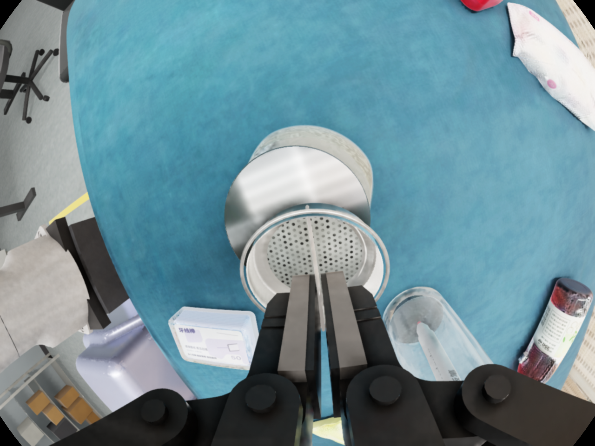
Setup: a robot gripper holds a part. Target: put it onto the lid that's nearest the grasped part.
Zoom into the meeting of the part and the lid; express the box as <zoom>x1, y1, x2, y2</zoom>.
<zoom>160, 40, 520, 400</zoom>
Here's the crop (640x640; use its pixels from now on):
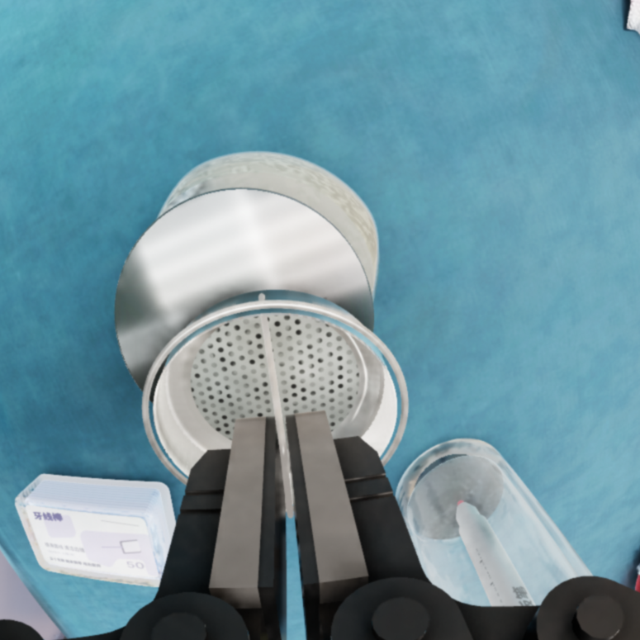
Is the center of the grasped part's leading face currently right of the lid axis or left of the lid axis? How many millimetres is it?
right, 11.0 mm
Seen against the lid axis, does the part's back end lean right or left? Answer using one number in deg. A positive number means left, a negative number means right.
-5
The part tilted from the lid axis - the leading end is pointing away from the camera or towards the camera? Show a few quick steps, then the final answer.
If it were straight, the part would be seen about 22° from end-on
It's seen about 34° from end-on
Its back end leans 34 - 22 = 12° away from the camera, so its leading end points towards the camera
Answer: towards
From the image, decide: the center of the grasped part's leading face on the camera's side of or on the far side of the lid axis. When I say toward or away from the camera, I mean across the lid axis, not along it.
far side
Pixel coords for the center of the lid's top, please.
(239, 323)
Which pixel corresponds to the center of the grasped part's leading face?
(274, 386)
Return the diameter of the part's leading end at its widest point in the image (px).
204 px
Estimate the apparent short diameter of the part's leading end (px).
170 px
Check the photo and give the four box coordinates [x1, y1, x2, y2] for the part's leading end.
[172, 290, 376, 460]
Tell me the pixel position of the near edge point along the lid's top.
(271, 190)
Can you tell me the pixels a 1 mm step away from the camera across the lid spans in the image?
4.1
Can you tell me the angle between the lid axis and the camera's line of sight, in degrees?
15°
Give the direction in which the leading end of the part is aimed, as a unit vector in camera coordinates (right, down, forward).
[0.05, -0.44, 0.90]
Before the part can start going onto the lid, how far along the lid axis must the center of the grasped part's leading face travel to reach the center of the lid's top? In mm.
Can't tell exactly from nearly end-on: roughly 4 to 15 mm. A look from the side would help.
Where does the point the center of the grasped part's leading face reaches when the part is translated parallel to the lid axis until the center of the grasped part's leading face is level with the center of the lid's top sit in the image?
(276, 367)
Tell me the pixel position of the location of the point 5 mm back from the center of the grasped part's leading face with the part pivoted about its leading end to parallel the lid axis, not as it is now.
(274, 395)
